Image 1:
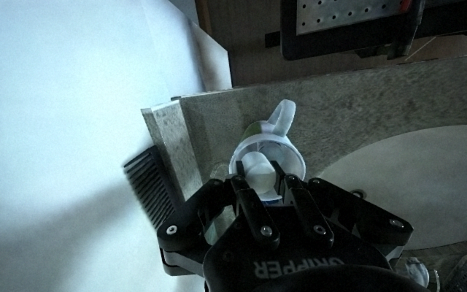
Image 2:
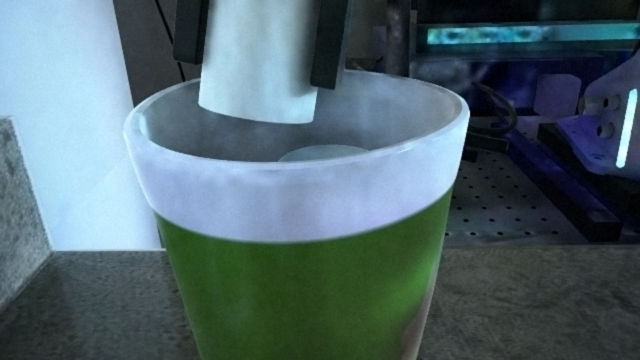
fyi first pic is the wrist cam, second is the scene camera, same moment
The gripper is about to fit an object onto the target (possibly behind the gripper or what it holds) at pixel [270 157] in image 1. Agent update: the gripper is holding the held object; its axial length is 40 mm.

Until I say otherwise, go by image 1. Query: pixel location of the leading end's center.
(253, 164)

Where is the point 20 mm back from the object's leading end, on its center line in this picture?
(256, 171)

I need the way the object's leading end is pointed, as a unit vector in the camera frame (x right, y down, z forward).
[-0.02, -0.25, 0.97]

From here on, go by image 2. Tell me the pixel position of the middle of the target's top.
(330, 162)

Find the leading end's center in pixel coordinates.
(256, 111)

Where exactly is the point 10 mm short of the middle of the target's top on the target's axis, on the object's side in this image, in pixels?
(329, 132)

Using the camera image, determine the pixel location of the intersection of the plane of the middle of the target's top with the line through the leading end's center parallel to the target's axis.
(260, 161)

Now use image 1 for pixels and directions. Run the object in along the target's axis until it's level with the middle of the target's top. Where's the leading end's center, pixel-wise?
(253, 157)

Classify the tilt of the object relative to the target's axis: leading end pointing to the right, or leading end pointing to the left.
left

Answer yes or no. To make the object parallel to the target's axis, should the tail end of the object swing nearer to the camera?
no

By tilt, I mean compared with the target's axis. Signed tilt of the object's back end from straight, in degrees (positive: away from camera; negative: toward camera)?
-9.9°
